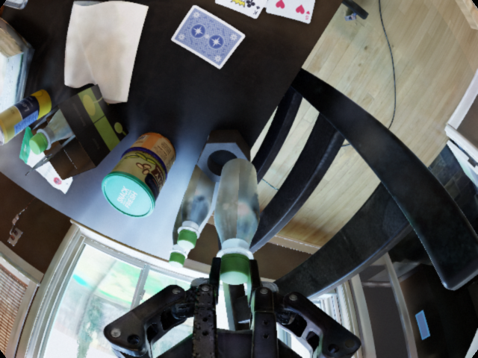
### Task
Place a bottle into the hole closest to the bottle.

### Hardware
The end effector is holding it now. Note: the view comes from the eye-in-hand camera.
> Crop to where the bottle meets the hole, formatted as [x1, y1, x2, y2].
[140, 70, 340, 270]
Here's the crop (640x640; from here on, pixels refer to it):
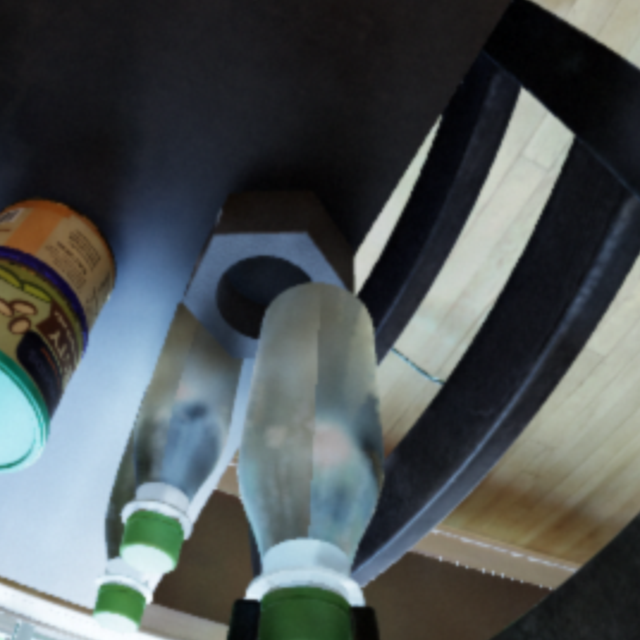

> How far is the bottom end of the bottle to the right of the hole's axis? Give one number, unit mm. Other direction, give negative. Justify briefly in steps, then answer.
Leading end at (317, 332), hole at (266, 300)
Gap along the axis ≈ 31.7 mm
Pushed straight in, it lands at (319, 292)
Its miss has a component of 51.8 px to the right
Scale that way ≈ 2.07 px/mm
Offset = 51.8 / 2.07 = 25.0 mm
So: 25.0

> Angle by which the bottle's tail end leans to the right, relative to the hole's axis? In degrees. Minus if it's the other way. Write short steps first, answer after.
Leading end at (317, 332)
50 mm back along its center line: (314, 400)
If it were straight, that would be at (312, 411)
The difference has a component of 0.1 px to the right
At about 2.64 px/mm, that's 0.1 / 2.64 = 0.0 mm
Its tail end leans asin(0.0 / 50) = 0° that way
So: 0

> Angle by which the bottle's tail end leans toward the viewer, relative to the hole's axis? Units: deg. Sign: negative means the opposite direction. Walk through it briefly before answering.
If it were straight, the bottle would be seen about 37° from end-on
It's seen about 31° from end-on
Its tail end leans 37 - 31 = 6° toward the viewer, so its leading end points away from the viewer
So: 6

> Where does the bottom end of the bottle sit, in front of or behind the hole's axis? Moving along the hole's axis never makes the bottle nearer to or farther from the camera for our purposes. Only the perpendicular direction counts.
In front

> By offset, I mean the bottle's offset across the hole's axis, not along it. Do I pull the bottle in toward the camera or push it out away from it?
Push it out away from the camera, 8.4 mm.

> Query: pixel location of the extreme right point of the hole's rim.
(318, 306)

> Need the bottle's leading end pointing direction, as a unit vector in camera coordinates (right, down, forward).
[0.02, -0.53, 0.85]
